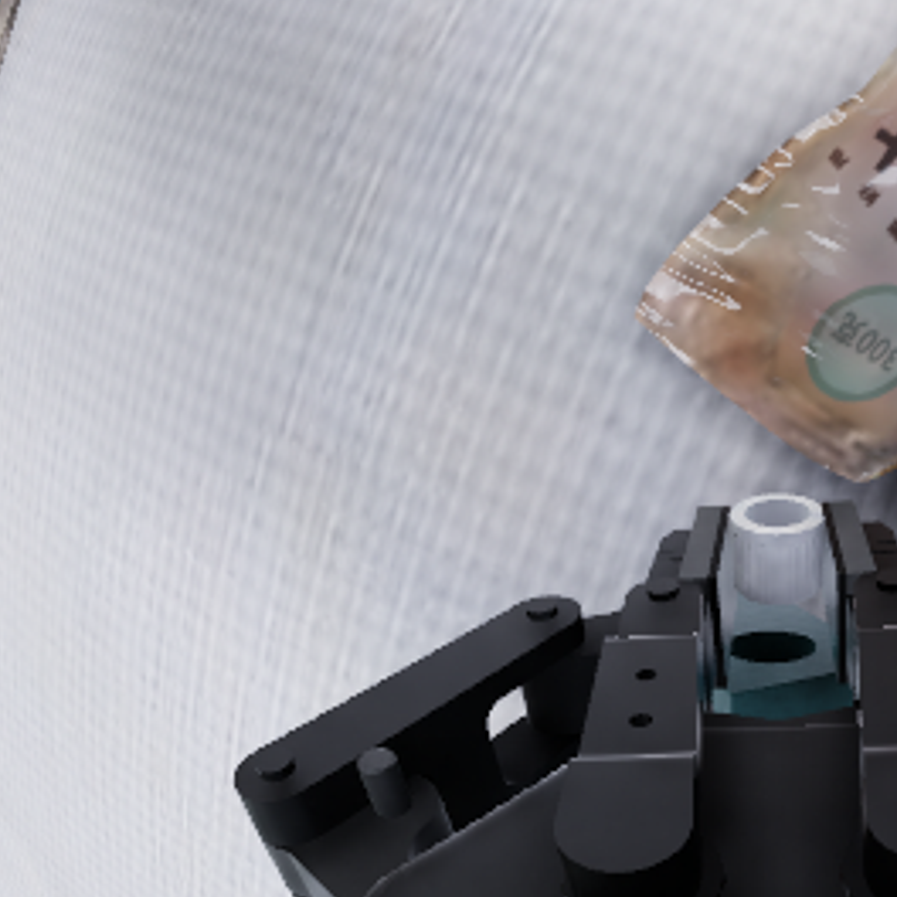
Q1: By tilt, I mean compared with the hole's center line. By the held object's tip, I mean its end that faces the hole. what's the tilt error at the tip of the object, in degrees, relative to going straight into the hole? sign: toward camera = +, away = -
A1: -14.1°
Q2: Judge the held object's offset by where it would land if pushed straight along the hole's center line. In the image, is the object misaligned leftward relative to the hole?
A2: No
